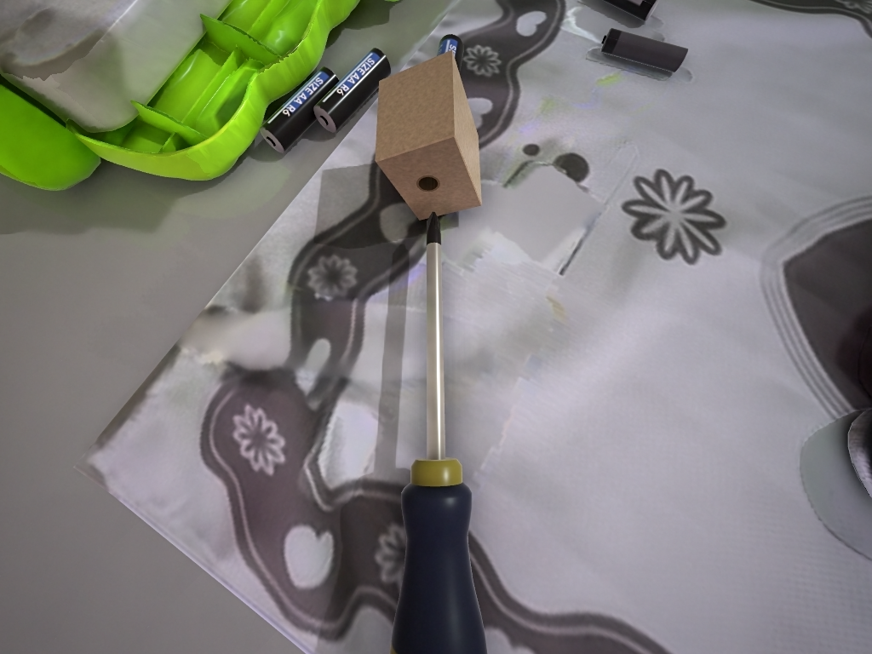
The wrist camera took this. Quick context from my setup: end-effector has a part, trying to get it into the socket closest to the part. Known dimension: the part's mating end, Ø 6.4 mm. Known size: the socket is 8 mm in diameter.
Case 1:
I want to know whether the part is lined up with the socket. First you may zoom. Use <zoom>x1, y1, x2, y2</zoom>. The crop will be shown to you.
<zoom>400, 160, 510, 270</zoom>
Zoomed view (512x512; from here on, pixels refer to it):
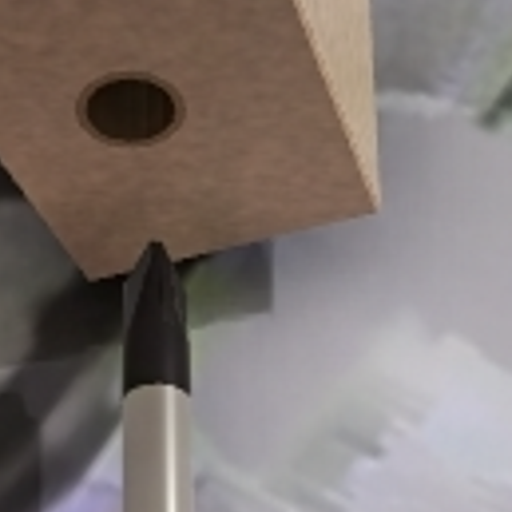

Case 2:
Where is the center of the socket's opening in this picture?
(130,110)

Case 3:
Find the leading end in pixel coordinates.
(154,245)

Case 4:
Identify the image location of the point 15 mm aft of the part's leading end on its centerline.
(156,384)

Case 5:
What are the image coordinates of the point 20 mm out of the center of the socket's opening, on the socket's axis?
(130,309)

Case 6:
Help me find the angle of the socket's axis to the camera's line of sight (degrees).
50 deg

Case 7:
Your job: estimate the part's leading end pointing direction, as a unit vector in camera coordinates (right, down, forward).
[-0.01, -0.95, 0.31]

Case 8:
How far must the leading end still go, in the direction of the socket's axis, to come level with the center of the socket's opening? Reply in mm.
7.4 mm

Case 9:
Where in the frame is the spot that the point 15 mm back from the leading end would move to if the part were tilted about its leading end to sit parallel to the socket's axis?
(155,389)

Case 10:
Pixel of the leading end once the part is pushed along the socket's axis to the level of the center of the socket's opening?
(154,176)

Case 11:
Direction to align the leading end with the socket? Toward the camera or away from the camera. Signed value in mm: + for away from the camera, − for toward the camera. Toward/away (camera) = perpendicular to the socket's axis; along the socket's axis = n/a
-8.9

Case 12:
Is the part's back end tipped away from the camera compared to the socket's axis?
No

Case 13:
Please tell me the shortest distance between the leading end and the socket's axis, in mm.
9.1 mm
